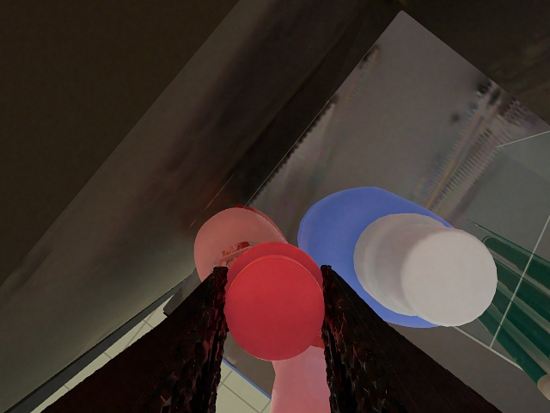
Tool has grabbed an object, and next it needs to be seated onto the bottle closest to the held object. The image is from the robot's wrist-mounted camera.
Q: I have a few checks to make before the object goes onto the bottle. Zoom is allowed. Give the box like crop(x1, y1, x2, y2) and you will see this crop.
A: crop(130, 153, 390, 413)
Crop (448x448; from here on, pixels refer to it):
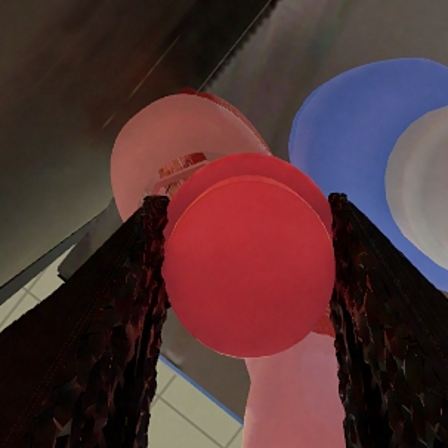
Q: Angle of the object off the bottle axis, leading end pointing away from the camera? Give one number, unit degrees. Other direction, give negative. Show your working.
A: Leading end at (249, 237)
20 mm back along its center line: (249, 258)
If it were straight, that would be at (250, 269)
The difference has a component of 10.3 px toward the camera
At about 5.81 px/mm, that's 10.3 / 5.81 = 1.8 mm
Its tail end leans asin(1.8 / 20) = 5° that way, so its leading end points away from the camera
Answer: +5
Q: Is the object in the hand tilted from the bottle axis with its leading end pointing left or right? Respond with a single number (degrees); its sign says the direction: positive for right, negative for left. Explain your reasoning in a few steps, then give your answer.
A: Leading end at (249, 237)
20 mm back along its center line: (249, 258)
If it were straight, that would be at (250, 269)
The difference has a component of 2.2 px left
At about 5.72 px/mm, that's 2.2 / 5.72 = 0.4 mm
Its tail end leans asin(0.4 / 20) = 1° that way, so its leading end points right
Answer: +1
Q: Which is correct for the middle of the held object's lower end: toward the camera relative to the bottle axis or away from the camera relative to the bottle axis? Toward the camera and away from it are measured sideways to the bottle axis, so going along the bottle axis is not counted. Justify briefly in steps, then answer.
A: Leading end at (249, 237), bottle at (202, 231)
Gap along the axis ≈ 4.8 mm
Pushed straight on, it lands at (248, 231)
Its miss has a component of 6.9 px toward the camera
Scale that way ≈ 4.45 px/mm
Offset = 6.9 / 4.45 = 1.6 mm
Answer: Toward
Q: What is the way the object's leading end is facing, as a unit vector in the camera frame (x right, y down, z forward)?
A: [-0.01, 0.12, 0.99]
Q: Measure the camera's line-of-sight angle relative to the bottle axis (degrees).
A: 16°
